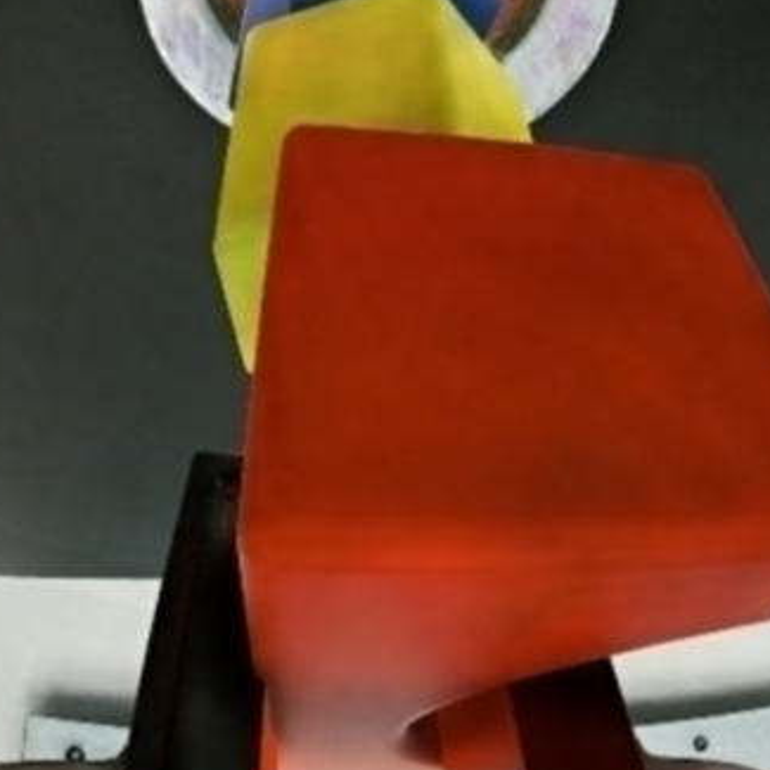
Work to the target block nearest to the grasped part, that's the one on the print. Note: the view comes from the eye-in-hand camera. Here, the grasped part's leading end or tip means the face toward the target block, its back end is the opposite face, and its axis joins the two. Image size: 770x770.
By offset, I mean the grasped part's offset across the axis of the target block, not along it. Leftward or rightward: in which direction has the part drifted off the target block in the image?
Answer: Rightward

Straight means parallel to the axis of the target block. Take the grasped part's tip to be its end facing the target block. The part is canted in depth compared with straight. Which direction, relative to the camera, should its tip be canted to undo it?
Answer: Toward the camera

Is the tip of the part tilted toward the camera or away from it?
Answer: away

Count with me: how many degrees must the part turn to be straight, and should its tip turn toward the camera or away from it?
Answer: 8 degrees, toward the camera.

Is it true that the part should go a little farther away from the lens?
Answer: Yes
